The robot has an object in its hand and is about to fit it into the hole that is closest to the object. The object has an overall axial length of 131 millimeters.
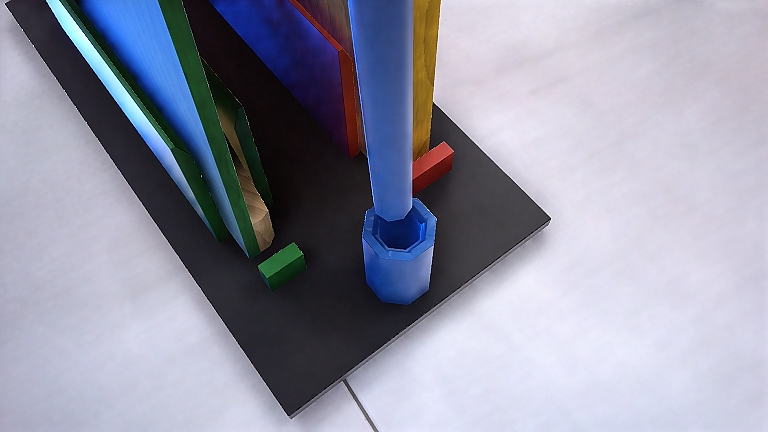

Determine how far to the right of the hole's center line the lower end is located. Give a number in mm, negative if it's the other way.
-2
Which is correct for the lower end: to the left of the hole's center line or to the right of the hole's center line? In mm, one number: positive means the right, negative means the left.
-2
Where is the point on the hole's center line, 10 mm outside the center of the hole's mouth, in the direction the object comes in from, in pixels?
(399, 208)
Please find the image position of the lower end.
(392, 208)
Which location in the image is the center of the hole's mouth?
(399, 227)
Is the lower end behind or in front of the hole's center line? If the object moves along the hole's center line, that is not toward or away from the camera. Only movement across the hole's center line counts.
behind
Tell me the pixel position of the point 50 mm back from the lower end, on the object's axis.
(386, 101)
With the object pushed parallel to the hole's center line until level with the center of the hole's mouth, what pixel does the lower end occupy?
(392, 215)
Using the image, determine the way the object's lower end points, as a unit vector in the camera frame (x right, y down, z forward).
[0.04, 0.37, 0.93]
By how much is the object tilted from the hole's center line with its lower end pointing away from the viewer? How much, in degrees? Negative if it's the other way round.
6
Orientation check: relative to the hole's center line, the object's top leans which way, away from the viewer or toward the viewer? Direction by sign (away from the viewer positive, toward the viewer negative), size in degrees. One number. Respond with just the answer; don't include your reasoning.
-6
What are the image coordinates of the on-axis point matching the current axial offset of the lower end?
(399, 220)
